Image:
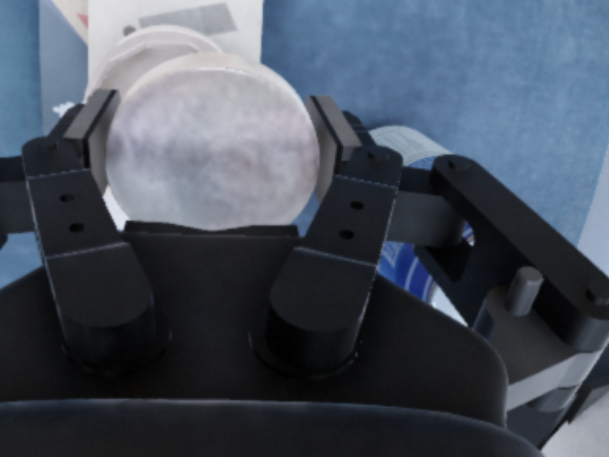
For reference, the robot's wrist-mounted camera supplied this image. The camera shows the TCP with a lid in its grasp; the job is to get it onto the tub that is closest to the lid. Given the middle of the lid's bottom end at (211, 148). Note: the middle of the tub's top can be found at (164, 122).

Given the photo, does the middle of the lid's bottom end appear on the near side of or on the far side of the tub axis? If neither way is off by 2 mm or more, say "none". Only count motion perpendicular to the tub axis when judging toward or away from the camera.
far side
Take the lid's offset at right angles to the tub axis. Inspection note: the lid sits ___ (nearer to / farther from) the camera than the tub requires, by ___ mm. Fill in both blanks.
Farther from, 3.8 mm
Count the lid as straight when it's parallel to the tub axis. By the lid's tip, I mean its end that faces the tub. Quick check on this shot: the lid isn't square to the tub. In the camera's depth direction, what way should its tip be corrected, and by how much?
Away from the camera, 7.6°
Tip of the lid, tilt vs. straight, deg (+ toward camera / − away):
7.6°
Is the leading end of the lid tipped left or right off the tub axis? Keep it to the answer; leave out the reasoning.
right
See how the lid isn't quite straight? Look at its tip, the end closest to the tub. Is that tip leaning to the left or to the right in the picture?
Right
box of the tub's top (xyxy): [85, 42, 243, 195]
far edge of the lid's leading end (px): (220, 229)
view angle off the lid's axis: 27.1°
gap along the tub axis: 18.5 mm
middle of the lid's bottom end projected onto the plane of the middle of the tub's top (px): (207, 129)
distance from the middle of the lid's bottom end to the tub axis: 13.9 mm
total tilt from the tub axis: 9.5°
